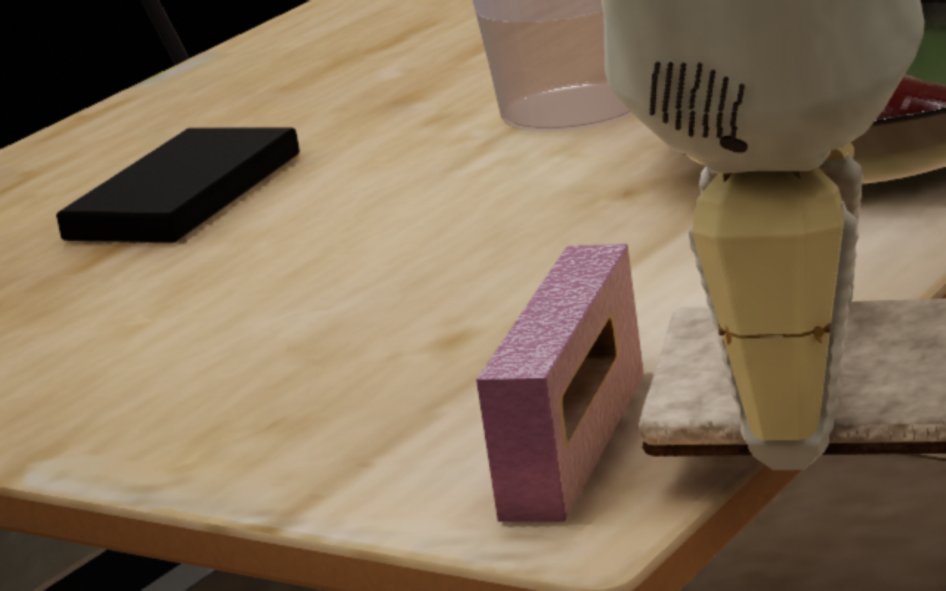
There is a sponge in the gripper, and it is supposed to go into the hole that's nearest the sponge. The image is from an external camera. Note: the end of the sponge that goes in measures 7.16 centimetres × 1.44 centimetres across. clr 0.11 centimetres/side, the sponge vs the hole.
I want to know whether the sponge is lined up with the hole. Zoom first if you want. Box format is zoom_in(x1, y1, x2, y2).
zoom_in(386, 31, 946, 591)
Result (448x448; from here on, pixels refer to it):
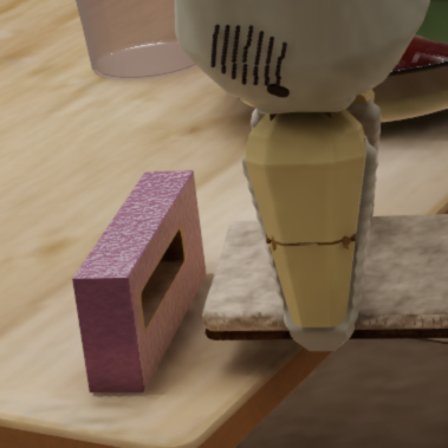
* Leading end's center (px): (215, 278)
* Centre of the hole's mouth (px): (163, 276)
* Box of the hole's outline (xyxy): [140, 226, 184, 330]
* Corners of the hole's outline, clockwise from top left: (180, 226), (184, 260), (145, 330), (140, 293)
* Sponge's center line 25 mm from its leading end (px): (273, 277)
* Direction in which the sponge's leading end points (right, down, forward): [-0.95, 0.03, 0.30]
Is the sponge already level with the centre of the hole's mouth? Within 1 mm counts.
No
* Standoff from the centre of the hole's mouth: 23.6 mm
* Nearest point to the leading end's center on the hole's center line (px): (216, 275)
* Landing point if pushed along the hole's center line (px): (162, 279)
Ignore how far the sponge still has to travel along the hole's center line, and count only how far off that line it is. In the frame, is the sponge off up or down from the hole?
down
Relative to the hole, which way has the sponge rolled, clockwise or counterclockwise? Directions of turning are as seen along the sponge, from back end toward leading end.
Counterclockwise
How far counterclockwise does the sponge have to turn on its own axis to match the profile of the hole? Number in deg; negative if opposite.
-12
